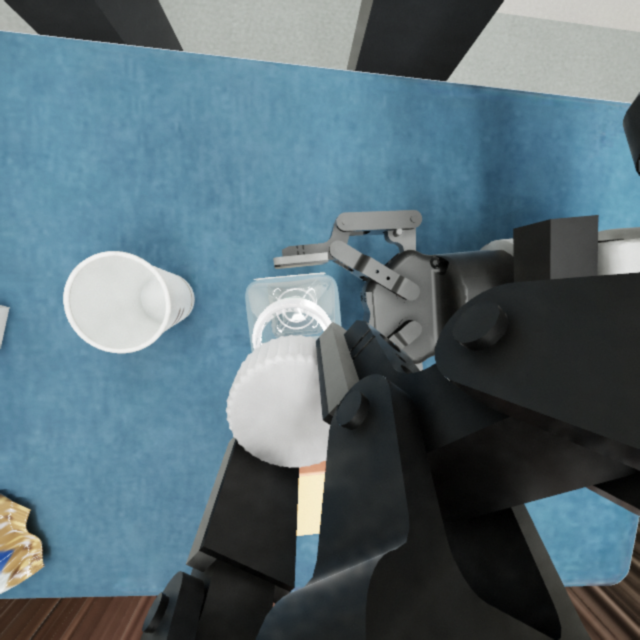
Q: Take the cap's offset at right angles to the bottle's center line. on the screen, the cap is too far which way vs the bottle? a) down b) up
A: a
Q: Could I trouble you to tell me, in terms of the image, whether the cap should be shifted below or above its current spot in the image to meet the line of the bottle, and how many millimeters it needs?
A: Above, 7.9 mm
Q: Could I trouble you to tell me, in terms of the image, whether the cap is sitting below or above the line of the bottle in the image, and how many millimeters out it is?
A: Below, 7.9 mm
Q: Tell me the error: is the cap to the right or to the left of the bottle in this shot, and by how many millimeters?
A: To the right, 1.3 millimeters
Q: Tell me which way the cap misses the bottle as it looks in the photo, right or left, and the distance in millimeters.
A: Right, 1.3 millimeters
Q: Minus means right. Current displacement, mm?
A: -1.3 mm
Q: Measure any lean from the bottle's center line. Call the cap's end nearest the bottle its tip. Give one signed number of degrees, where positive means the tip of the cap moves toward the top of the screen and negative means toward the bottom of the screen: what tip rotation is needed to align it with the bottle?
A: -12.5
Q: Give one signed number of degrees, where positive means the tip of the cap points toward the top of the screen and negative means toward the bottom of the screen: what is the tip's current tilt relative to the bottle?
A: 12.5
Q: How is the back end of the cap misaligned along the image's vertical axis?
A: Tilted down
